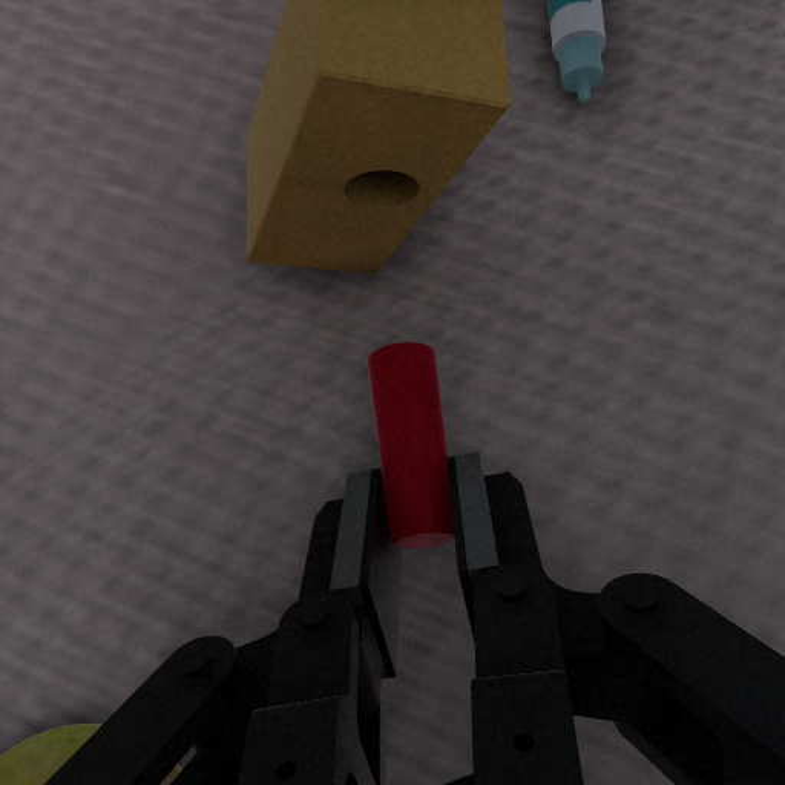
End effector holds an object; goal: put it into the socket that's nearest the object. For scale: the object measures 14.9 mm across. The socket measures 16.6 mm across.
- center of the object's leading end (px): [401, 359]
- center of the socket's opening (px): [381, 189]
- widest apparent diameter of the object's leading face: 69 px
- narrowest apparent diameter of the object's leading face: 31 px
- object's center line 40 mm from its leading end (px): [424, 539]
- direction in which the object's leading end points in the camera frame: [-0.11, -0.90, 0.42]
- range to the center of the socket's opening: 17.8 cm
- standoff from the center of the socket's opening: 37 mm
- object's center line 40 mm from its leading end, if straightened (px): [409, 546]
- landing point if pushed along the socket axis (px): [394, 204]
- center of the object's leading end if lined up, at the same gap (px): [388, 350]
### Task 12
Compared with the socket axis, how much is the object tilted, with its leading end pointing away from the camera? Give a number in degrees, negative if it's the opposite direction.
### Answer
11.0
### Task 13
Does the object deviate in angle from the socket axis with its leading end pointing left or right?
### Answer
left
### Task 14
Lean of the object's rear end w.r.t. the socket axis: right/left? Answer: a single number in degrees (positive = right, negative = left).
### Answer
4.0
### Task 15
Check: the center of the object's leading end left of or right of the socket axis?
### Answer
right
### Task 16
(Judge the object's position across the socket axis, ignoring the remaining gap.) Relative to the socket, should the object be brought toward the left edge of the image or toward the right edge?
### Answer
It should be brought toward the left edge.
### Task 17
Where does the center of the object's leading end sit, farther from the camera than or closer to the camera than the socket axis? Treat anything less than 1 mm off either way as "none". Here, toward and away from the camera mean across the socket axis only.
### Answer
farther
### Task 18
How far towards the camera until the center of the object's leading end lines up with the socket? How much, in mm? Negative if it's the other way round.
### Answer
7
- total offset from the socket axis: 7 mm
